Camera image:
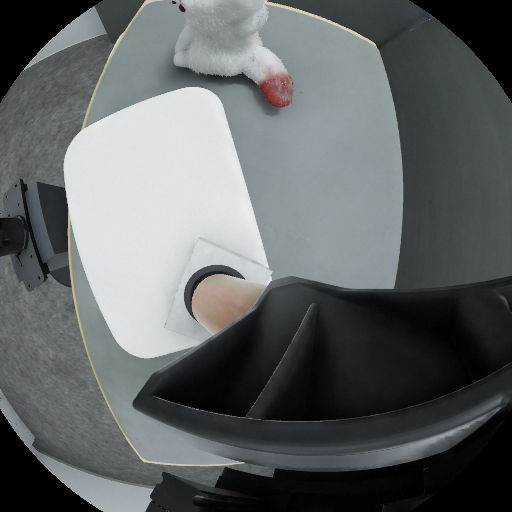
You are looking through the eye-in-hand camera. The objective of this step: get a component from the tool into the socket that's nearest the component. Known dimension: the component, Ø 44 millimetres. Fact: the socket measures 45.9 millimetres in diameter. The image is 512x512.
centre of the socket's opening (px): [217, 297]
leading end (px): [218, 302]
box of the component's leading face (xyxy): [191, 274, 242, 328]
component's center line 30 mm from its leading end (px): [238, 312]
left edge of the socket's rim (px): [190, 300]
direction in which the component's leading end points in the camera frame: [-0.58, -0.04, 0.81]
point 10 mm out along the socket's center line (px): [218, 302]
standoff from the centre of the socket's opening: 10.5 mm
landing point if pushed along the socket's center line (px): [217, 297]
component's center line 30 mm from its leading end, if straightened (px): [220, 318]
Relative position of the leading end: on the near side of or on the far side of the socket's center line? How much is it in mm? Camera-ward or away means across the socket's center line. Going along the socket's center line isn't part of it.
near side, 0.4 mm
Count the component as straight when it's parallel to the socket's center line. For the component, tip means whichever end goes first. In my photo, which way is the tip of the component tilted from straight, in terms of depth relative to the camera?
Away from the camera
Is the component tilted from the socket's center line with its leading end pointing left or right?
left
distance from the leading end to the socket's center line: 0.5 mm
